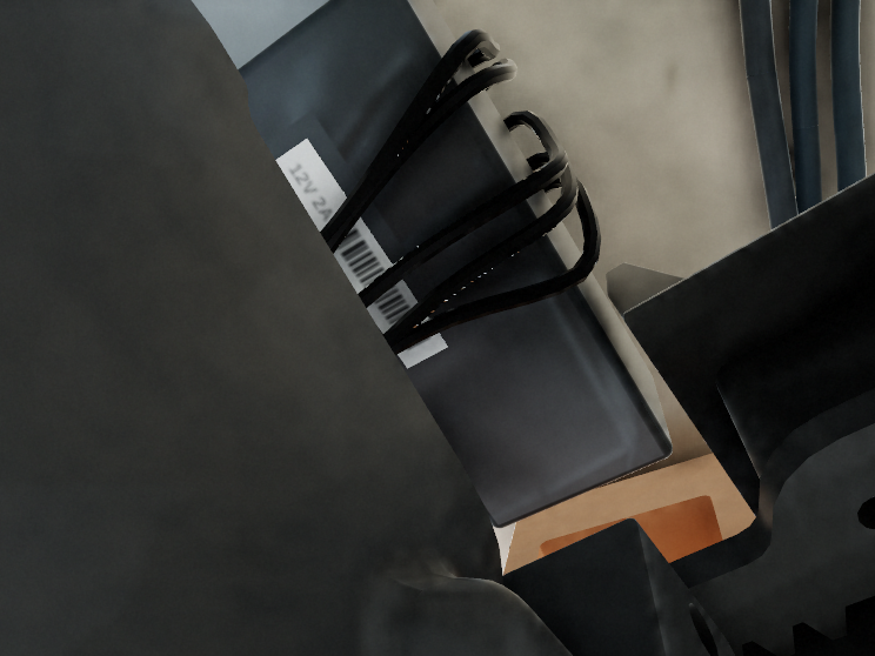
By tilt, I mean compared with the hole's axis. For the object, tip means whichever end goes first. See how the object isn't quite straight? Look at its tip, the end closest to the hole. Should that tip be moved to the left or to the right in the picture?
Left
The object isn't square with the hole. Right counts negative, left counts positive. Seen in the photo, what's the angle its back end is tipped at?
8.4°
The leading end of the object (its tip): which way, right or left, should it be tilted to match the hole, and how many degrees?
Left, 8.4°
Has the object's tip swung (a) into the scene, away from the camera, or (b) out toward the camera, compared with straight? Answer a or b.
a
